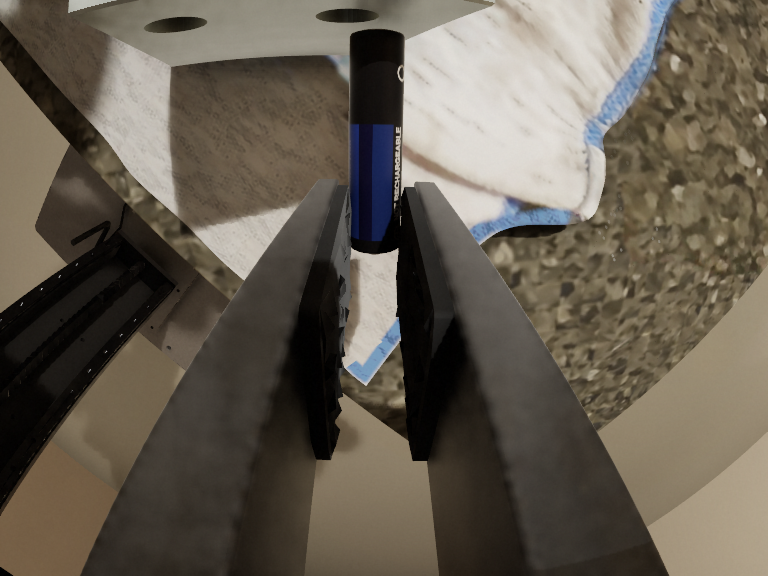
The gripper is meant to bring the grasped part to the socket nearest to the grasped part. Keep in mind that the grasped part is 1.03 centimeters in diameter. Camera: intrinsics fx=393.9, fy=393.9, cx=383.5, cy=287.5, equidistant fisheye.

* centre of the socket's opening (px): (347, 16)
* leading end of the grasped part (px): (377, 32)
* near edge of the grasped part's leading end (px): (378, 26)
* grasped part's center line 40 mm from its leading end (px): (374, 232)
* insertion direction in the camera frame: [0.01, -0.90, -0.43]
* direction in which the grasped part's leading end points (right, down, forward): [0.02, -0.91, -0.42]
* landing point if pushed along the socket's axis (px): (377, 19)
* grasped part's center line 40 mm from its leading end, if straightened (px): (375, 232)
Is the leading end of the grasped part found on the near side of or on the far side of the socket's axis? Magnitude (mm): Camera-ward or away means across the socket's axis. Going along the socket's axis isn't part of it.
far side, 2.6 mm
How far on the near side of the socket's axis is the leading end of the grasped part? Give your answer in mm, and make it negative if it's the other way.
-2.6
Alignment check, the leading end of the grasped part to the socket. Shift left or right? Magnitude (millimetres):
left, 5.6 mm
